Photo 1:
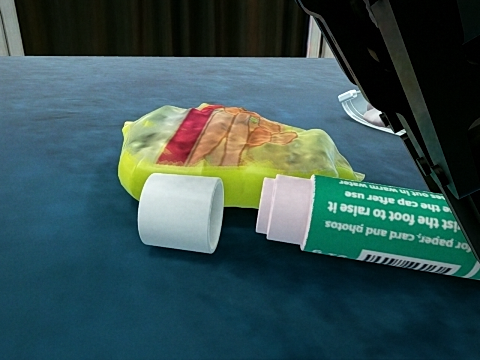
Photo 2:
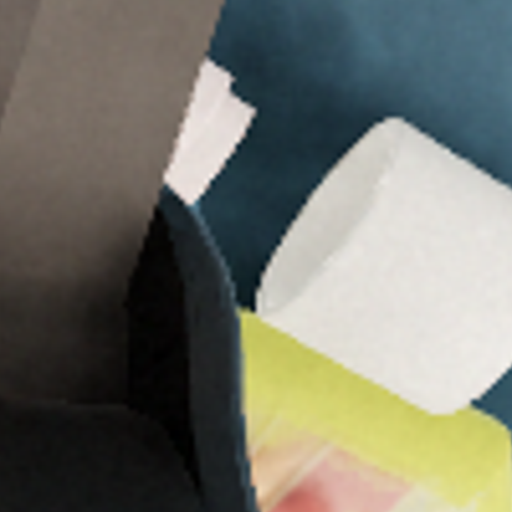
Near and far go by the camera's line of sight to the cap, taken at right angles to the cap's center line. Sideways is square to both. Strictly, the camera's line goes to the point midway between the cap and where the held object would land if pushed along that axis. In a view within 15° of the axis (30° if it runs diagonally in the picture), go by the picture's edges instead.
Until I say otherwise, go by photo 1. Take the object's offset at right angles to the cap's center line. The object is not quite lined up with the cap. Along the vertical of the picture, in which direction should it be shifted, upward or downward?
Downward

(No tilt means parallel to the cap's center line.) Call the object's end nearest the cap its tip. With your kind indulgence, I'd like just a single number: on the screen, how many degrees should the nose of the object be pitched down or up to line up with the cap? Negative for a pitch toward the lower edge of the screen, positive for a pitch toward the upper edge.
-3°

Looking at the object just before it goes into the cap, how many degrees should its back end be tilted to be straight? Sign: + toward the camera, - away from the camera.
+3°
